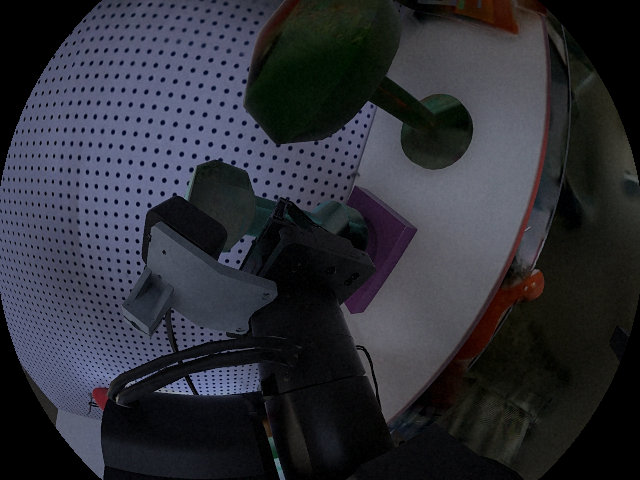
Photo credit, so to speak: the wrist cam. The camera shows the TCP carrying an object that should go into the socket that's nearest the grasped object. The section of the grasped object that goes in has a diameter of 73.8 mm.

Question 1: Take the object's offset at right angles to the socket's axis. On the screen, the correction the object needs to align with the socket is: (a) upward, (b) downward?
(b) downward
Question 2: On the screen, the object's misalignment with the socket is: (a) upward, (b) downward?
(a) upward
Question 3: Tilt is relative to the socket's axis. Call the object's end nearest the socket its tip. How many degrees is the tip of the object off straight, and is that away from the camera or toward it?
9°, away from the camera
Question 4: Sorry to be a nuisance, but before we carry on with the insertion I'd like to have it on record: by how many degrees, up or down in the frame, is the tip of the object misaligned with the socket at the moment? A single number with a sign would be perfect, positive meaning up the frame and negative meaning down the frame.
-5°
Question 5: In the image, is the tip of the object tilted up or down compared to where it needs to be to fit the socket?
down
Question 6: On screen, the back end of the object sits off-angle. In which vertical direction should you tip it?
Down
